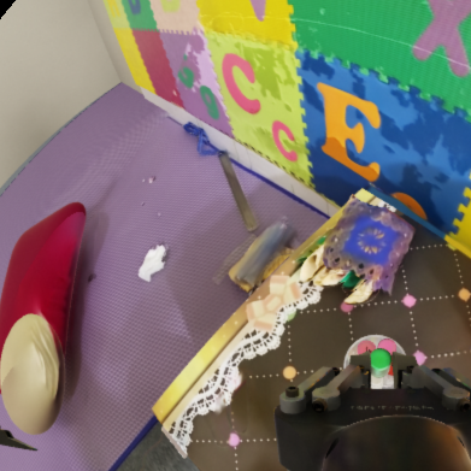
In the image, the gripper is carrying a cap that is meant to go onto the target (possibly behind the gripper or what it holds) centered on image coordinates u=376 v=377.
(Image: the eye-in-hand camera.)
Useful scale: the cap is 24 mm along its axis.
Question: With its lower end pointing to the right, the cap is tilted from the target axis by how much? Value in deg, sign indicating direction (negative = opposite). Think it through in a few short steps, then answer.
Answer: Lower end at [378, 367]
20 mm back along its center line: [380, 359]
If it were straight, that would be at [380, 362]
The difference has a component of 0.2 px to the left
At about 1.41 px/mm, that's 0.2 / 1.41 = 0.1 mm
Its tail end leans asin(0.1 / 20) = 0° that way
Answer: 0
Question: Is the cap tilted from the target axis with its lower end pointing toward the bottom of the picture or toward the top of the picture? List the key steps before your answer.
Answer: Lower end at [378, 367]
20 mm back along its center line: [380, 359]
If it were straight, that would be at [380, 362]
The difference has a component of 2.1 px toward the top of the picture
At about 1.37 px/mm, that's 2.1 / 1.37 = 1.5 mm
Its tail end leans asin(1.5 / 20) = 4° that way, so its lower end points toward the bottom of the picture
Answer: Down
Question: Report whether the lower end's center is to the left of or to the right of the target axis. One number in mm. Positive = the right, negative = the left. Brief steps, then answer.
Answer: Lower end at [378, 367], target at [376, 377]
Gap along the axis ≈ 30.6 mm
Pushed straight on, it lands at [377, 375]
Its miss has a component of 0.4 px to the right
Scale that way ≈ 1.17 px/mm
Offset = 0.4 / 1.17 = 0.3 mm
Answer: +0.3
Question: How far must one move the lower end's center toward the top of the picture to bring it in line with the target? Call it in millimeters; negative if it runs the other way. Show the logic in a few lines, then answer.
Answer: Lower end at [378, 367], target at [376, 377]
Gap along the axis ≈ 30.6 mm
Pushed straight on, it lands at [377, 375]
Its miss has a component of 2.0 px toward the top of the picture
Scale that way ≈ 1.14 px/mm
Offset = 2.0 / 1.14 = 1.8 mm
Answer: -1.8
